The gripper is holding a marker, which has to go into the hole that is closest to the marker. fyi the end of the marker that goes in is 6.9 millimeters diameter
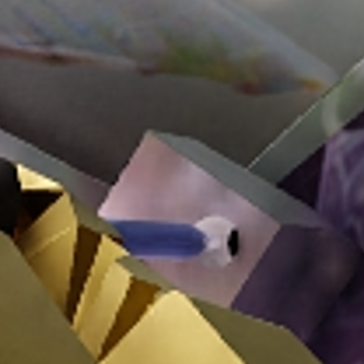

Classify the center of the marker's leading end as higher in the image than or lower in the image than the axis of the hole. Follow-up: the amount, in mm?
0 mm
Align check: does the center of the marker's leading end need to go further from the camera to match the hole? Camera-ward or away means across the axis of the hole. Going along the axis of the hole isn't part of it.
Yes
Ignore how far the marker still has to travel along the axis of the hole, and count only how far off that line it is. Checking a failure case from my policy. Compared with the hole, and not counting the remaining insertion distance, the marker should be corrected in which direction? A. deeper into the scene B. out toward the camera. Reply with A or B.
A
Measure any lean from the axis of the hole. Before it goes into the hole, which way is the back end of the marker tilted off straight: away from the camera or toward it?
The back end is tilted 5° away from the camera.
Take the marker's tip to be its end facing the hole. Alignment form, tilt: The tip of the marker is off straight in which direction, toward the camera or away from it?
The tip is off straight by 5° toward the camera.
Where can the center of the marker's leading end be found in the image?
(218, 242)
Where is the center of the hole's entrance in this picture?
(214, 242)
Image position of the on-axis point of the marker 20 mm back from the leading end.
(171, 241)
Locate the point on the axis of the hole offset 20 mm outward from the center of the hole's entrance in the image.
(176, 240)
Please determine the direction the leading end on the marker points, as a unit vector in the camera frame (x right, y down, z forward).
[0.53, 0.06, 0.85]
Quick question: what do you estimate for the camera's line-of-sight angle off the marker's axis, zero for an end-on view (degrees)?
26°
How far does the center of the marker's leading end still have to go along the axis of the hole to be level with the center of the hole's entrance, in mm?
2 mm
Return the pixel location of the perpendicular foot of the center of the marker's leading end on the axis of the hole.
(210, 241)
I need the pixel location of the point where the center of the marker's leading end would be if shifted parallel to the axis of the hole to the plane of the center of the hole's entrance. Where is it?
(221, 243)
